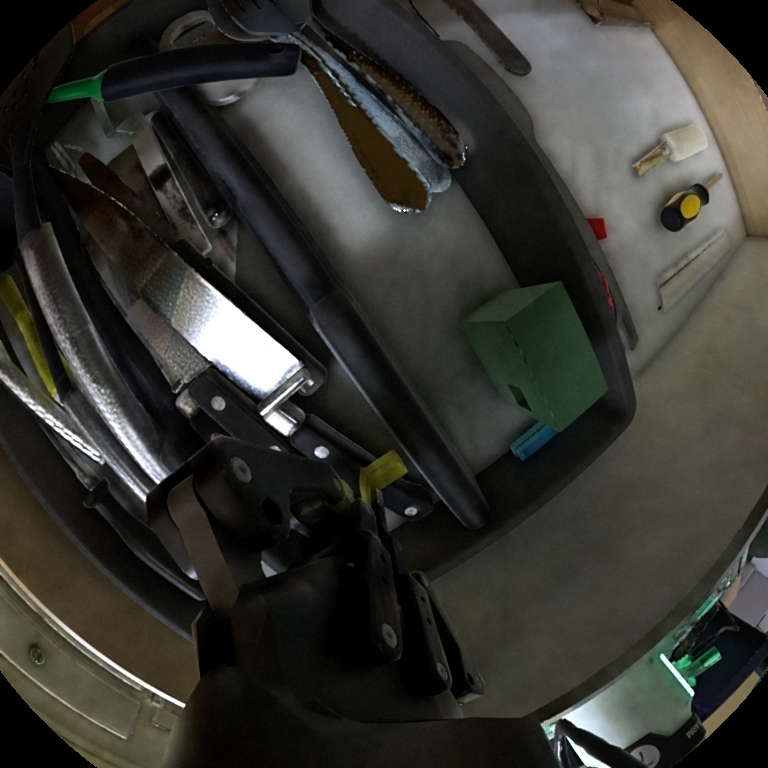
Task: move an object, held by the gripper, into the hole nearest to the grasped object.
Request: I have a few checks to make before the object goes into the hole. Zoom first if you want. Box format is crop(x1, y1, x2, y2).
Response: crop(320, 310, 570, 560)
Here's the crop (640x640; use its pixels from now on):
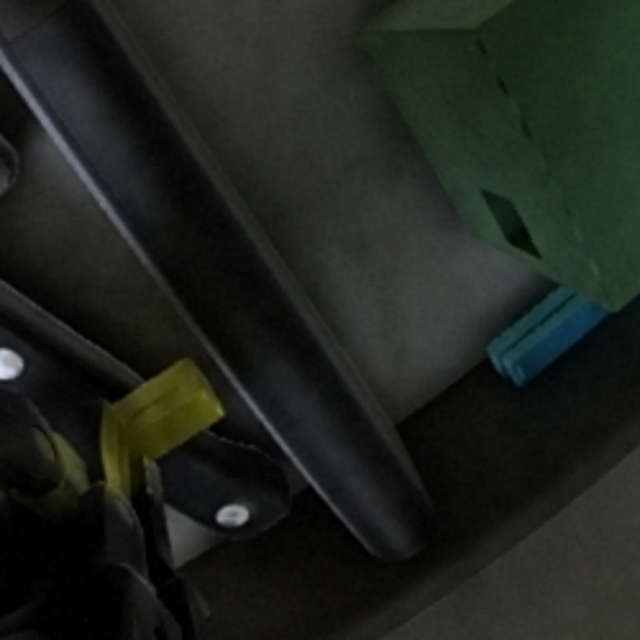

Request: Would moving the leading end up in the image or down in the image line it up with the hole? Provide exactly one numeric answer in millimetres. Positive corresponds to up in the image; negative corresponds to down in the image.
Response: -8

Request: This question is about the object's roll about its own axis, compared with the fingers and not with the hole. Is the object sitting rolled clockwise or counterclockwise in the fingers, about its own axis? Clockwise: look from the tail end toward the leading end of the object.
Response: Clockwise

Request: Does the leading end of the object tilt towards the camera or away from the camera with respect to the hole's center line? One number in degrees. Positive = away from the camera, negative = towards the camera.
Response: 0

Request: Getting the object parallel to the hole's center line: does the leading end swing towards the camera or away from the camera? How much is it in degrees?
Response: 0°

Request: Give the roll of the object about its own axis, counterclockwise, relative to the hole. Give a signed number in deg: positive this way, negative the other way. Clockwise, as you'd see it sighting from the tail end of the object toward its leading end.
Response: -24
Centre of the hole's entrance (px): (510, 223)
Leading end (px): (207, 384)
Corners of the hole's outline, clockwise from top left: (477, 186), (512, 200), (543, 261), (508, 243)
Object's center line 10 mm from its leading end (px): (162, 413)
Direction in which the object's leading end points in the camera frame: [0.83, -0.56, -0.03]
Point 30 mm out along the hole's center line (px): (388, 313)
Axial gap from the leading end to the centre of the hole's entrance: 66 mm
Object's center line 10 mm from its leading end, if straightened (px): (162, 414)
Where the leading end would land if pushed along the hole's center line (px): (490, 183)
